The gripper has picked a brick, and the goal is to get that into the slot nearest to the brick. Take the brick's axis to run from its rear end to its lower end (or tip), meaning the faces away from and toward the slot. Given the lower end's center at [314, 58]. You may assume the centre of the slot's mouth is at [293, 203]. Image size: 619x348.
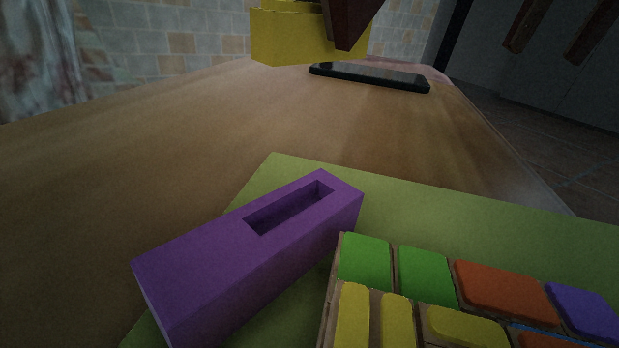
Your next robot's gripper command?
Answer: Roll the brick 2.6 deg counterclockwise, as seen from its rear end. Move the brick 0.0018 m left and 0.0050 m to the near side. Then guide it straight in.
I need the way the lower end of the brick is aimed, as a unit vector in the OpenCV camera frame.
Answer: [-0.10, 0.82, 0.56]
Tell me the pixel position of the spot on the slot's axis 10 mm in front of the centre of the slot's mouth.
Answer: [295, 178]
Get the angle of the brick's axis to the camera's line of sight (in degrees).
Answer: 80.2 deg
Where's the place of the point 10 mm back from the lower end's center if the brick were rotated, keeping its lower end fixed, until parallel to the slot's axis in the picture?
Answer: [320, 10]
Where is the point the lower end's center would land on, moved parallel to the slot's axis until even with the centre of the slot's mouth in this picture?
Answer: [299, 194]
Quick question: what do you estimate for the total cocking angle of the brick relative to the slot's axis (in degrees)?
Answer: 1.2 deg
